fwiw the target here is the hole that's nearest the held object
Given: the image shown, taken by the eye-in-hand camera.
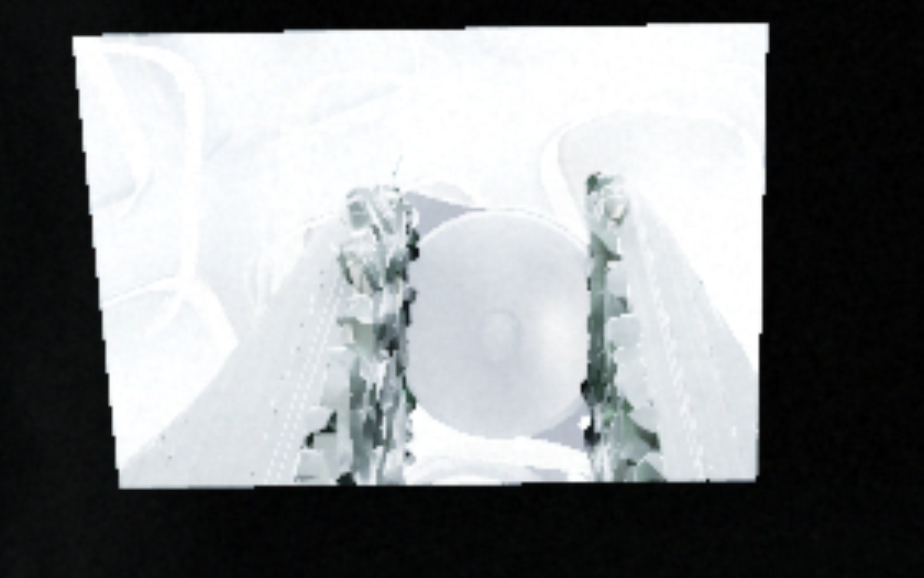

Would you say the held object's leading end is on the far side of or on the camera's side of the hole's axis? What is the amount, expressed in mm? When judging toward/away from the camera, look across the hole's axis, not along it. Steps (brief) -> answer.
Leading end at [499, 317], hole at [509, 247]
Gap along the axis ≈ 5.7 mm
Pushed straight in, it lands at [506, 296]
Its miss has a component of 47.9 px away from the camera
Scale that way ≈ 11.07 px/mm
Offset = 47.9 / 11.07 = 4.3 mm
Final answer: Far side, 4.3 mm
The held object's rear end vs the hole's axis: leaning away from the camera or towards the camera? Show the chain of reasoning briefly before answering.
If it were straight, the held object would be seen about 19° from end-on
It's seen about 10° from end-on
Its rear end leans 19 - 10 = 9° towards the camera, so its leading end points away from the camera
Final answer: Towards
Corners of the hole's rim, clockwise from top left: [278, 69], [774, 123], [735, 421], [261, 363]
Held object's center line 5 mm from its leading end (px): [499, 328]
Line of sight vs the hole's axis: 17 degrees
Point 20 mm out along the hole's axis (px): [484, 320]
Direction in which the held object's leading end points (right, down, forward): [0.00, -0.09, 1.00]
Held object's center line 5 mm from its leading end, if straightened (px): [493, 336]
